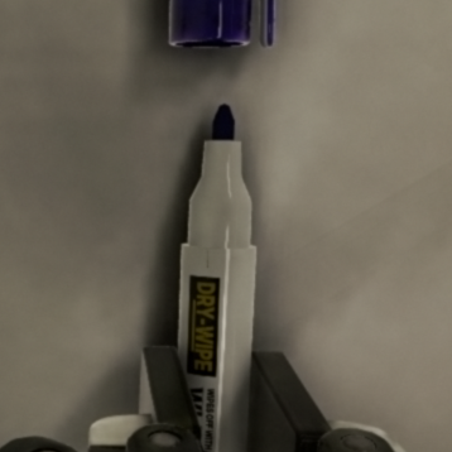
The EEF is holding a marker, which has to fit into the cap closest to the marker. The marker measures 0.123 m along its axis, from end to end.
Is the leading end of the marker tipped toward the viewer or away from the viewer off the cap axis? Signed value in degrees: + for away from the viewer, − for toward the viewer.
4

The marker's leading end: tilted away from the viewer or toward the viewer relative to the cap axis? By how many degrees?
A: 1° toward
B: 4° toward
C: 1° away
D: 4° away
D

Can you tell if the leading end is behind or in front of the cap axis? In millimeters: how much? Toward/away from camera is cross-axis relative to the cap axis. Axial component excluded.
Can't tell exactly from this view: somewhere between 1.0 mm behind and 11.0 mm behind. I'd look again from closer, or from another side.
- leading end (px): [224, 103]
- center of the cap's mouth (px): [209, 43]
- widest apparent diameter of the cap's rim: 69 px
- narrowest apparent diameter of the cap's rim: 7 px
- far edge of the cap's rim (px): [209, 47]
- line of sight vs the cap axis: 84°
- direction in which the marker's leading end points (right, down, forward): [0.02, -0.99, -0.12]

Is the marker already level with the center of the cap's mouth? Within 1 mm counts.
no
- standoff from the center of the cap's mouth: 11.2 mm
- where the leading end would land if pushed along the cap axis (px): [226, 45]
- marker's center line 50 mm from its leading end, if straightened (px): [215, 345]
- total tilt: 4°
